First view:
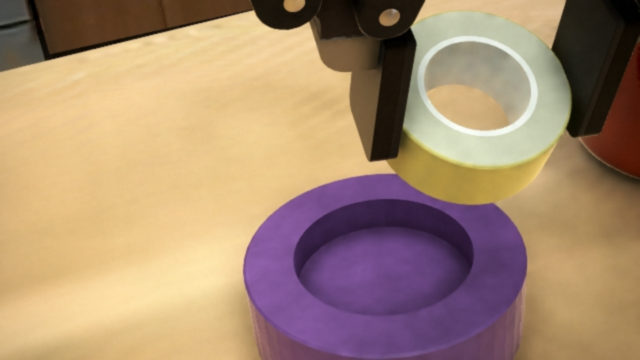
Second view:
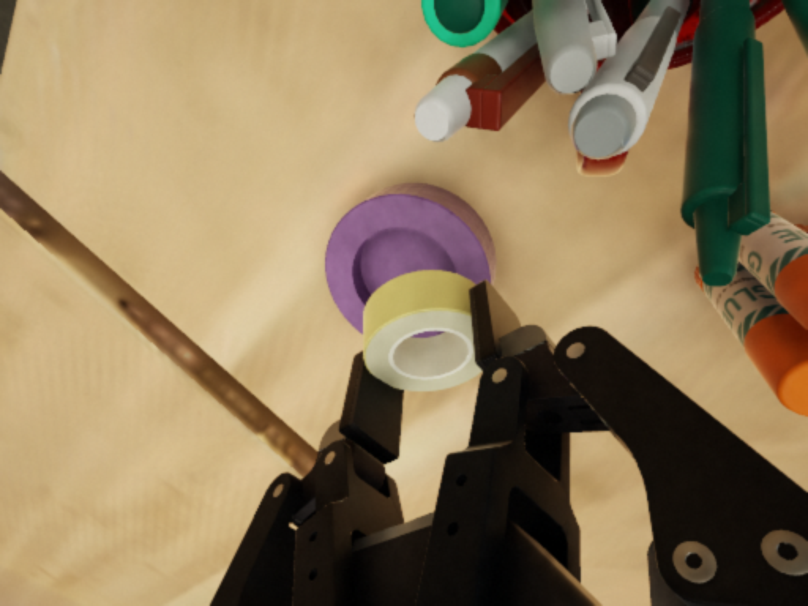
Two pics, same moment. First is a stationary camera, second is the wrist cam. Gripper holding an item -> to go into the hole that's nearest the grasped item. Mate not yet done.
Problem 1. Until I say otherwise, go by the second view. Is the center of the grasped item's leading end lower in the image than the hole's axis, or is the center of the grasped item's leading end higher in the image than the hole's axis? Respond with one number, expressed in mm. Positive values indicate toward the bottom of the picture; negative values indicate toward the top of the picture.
-6.9

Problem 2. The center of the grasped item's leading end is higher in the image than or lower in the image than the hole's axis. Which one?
higher

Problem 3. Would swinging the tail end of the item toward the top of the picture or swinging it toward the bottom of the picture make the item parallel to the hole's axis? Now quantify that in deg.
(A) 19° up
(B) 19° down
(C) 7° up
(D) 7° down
A

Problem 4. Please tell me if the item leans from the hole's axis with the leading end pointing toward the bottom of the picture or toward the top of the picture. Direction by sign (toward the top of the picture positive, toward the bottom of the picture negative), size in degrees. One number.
19

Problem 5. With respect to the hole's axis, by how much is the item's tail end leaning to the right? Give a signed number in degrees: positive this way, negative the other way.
20

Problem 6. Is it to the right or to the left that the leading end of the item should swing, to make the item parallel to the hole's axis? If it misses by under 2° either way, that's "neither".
right
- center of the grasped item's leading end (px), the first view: (460, 126)
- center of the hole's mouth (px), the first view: (382, 252)
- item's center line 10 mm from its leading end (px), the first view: (469, 104)
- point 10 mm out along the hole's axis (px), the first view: (380, 224)
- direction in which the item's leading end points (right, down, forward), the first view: [-0.08, 0.48, 0.87]
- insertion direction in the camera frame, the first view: [0.09, 0.82, 0.57]
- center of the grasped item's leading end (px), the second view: (425, 315)
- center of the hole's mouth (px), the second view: (403, 280)
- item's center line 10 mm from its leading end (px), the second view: (428, 336)
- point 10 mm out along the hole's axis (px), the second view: (397, 289)
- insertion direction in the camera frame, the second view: [0.28, -0.44, 0.85]
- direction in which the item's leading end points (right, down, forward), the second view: [-0.07, -0.72, 0.69]
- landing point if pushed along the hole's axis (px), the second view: (447, 271)
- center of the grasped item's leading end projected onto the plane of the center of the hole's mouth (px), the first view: (460, 253)
